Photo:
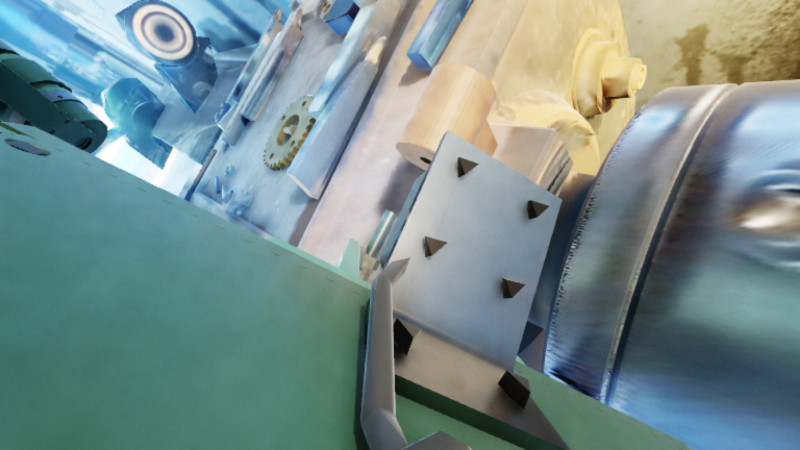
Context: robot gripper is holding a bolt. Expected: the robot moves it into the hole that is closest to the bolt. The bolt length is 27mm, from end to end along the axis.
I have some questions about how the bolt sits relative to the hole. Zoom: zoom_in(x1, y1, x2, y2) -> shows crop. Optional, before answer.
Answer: zoom_in(330, 90, 510, 270)
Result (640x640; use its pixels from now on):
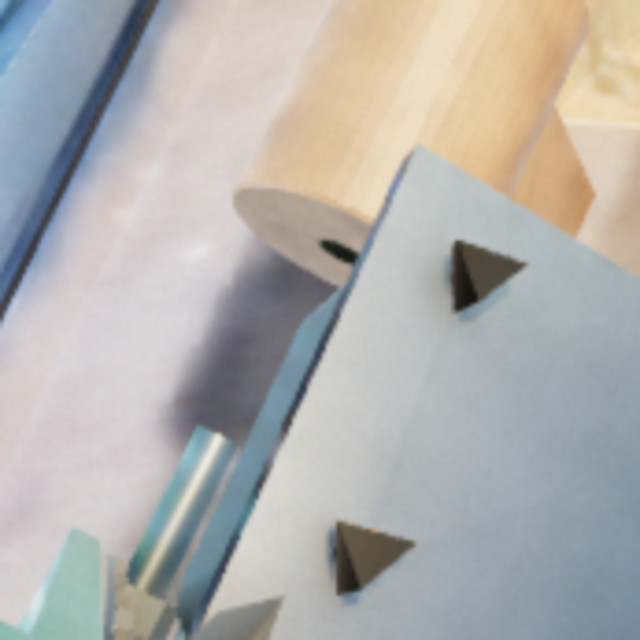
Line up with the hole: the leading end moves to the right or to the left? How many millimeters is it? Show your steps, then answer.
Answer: Leading end at [217, 436], hole at [342, 253]
Gap along the axis ≈ 27.5 mm
Pushed straight in, it lands at [309, 249]
Its miss has a component of 31.2 px to the left
Scale that way ≈ 7.74 px/mm
Offset = 31.2 / 7.74 = 4.0 mm
Answer: 4.0 mm right
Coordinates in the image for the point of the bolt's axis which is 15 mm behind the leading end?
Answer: [166, 540]
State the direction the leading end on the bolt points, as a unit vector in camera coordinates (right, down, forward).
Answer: [0.44, -0.90, 0.09]
